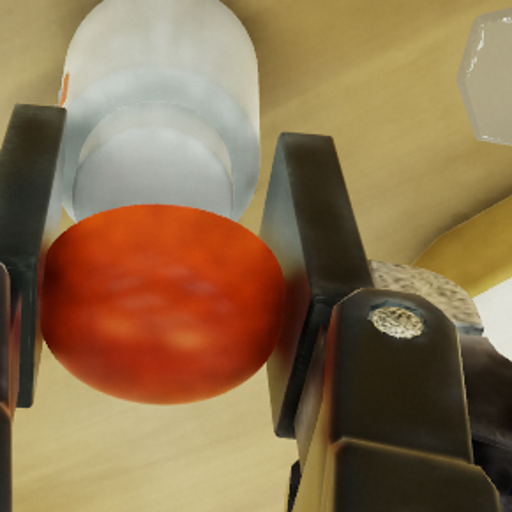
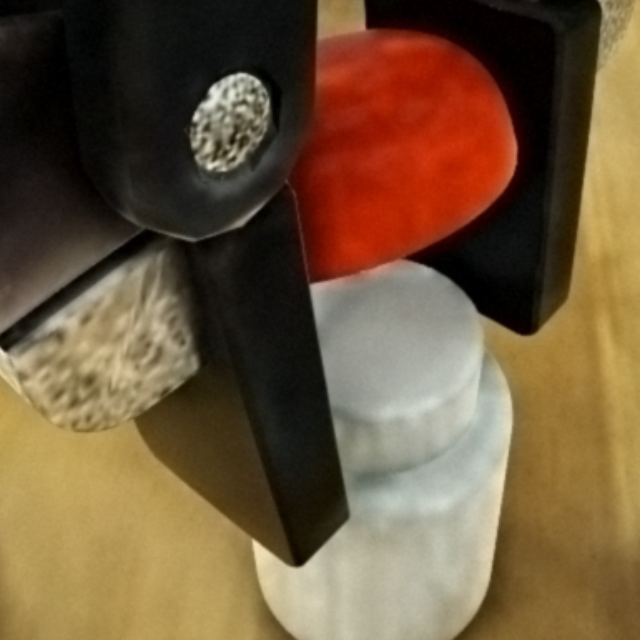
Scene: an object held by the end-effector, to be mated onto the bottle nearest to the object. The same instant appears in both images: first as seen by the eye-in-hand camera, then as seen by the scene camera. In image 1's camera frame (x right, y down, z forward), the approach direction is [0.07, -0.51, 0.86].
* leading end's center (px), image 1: [160, 284]
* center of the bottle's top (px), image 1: [151, 204]
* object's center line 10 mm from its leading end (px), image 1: [157, 352]
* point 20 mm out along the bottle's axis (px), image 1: [146, 280]
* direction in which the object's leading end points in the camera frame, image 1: [0.08, -0.77, 0.63]
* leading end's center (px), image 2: [344, 190]
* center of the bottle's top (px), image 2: [375, 327]
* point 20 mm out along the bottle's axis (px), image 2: [378, 164]
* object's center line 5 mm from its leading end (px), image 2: [328, 137]
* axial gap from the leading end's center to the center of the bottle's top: 17.2 mm
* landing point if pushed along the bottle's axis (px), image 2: [347, 327]
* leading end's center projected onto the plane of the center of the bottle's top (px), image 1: [163, 219]
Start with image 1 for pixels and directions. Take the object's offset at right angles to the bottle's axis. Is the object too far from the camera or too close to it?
Too far from the camera, by 2.2 mm.
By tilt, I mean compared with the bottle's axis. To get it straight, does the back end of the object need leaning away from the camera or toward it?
Toward the camera
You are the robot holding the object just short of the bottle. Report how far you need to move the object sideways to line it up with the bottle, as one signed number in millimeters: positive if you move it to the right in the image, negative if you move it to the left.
-1.7 mm
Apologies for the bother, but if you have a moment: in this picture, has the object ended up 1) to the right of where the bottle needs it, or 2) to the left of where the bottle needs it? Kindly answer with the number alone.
1
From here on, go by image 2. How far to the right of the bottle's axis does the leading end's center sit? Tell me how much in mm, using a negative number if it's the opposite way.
-2.8
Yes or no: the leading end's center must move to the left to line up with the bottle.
no
